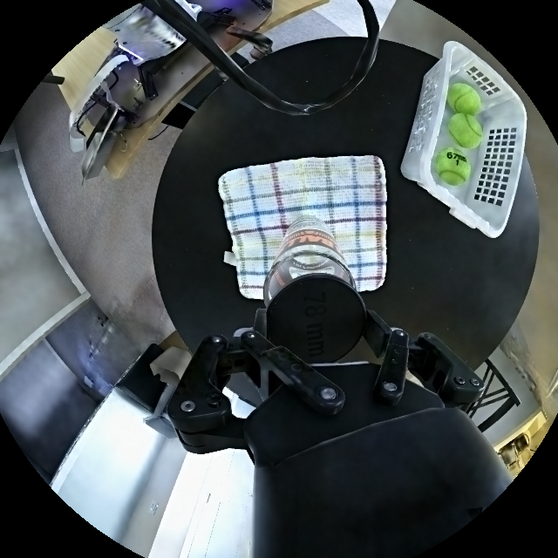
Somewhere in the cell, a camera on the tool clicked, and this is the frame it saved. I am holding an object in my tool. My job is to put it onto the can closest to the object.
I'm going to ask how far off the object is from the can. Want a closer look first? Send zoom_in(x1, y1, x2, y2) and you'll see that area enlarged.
zoom_in(230, 210, 410, 390)
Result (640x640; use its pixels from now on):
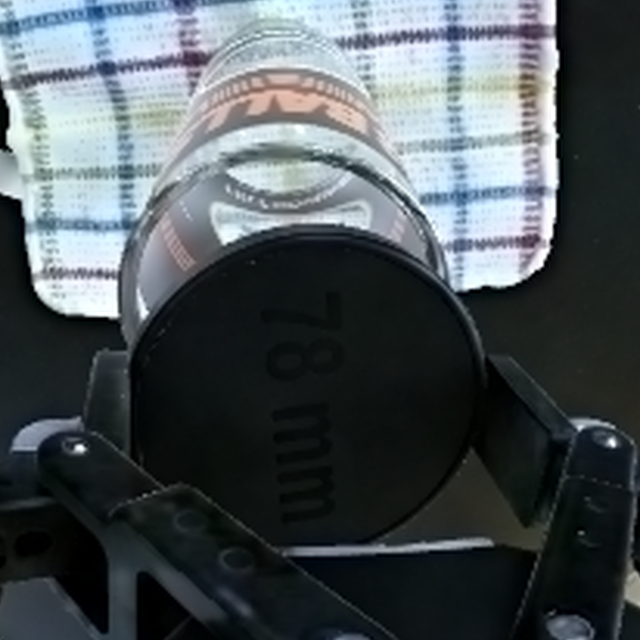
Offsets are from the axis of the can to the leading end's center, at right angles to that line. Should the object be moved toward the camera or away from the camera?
toward the camera
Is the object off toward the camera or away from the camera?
away from the camera
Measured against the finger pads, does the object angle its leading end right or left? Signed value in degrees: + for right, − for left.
0
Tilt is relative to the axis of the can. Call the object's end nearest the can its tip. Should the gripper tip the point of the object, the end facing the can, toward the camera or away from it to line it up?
Toward the camera
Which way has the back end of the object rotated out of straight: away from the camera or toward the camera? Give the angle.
Toward the camera, 9°
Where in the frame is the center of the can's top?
(284, 308)
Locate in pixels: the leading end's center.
(304, 398)
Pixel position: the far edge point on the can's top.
(287, 441)
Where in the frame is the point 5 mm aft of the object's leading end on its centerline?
(308, 408)
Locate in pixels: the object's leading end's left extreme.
(123, 412)
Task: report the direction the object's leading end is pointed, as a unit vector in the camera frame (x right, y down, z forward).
[-0.01, -0.26, 0.96]
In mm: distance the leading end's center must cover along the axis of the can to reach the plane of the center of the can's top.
11 mm
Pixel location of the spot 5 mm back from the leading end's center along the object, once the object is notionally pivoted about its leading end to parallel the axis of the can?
(304, 412)
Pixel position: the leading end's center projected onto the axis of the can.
(284, 334)
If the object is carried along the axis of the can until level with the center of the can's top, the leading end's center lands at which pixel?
(303, 370)
